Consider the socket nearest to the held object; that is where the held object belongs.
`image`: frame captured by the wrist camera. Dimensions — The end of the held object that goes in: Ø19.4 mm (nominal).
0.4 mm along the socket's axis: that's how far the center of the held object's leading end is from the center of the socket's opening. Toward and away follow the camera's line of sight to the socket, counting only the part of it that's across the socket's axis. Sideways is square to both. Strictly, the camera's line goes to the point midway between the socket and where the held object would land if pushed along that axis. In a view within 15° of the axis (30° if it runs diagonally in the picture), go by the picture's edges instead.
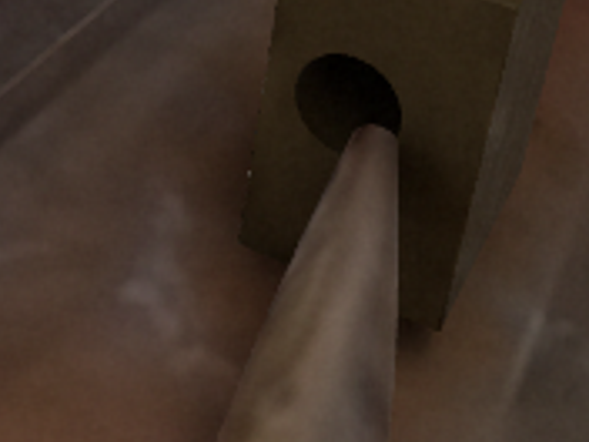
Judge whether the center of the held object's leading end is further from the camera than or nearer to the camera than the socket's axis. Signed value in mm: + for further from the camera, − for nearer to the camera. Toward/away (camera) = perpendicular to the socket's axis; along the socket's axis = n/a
0.7
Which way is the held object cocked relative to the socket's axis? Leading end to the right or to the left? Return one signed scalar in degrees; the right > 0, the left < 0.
-16
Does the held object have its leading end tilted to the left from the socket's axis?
yes
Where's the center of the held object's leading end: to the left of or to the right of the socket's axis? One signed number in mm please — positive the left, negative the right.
-7.1
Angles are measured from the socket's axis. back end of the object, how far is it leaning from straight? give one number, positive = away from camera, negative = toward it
+4°
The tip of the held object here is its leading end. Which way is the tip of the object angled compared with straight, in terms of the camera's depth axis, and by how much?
Toward the camera, 4°
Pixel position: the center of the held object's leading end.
[376, 134]
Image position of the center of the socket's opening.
[347, 105]
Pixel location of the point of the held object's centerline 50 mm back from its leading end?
[318, 382]
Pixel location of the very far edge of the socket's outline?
[320, 142]
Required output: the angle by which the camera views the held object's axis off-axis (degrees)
46°
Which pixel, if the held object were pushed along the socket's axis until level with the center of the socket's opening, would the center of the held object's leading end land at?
[377, 133]
